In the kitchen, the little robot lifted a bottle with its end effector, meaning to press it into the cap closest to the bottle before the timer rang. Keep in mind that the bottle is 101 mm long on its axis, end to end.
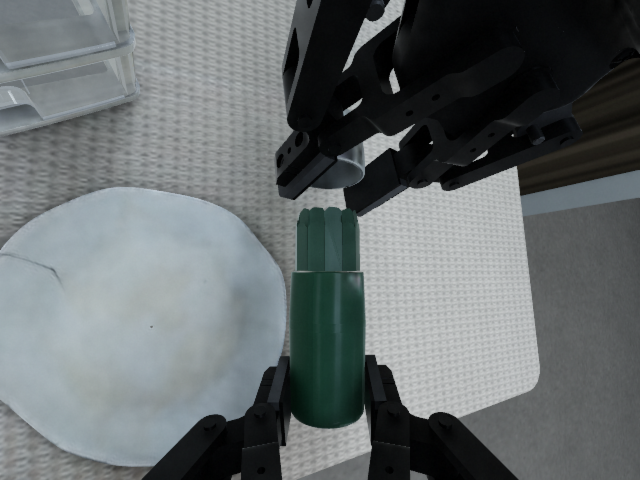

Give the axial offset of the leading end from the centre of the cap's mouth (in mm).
19.4 mm
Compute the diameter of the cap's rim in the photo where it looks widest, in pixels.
65 px
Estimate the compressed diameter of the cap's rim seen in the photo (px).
29 px
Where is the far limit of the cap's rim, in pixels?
(328, 188)
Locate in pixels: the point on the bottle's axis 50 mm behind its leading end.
(327, 308)
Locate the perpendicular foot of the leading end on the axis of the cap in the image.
(327, 210)
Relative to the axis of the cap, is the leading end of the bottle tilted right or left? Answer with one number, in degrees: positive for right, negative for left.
-1
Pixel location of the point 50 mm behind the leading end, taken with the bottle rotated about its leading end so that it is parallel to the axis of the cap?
(326, 309)
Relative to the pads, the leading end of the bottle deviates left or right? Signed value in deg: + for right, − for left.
+2
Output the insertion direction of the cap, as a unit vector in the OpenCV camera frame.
[0.01, -0.97, 0.25]
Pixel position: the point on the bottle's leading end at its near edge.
(327, 205)
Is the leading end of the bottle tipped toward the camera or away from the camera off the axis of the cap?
Toward
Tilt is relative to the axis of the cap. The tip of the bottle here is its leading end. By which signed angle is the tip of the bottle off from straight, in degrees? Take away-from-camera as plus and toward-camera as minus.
-10°
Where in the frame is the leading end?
(327, 211)
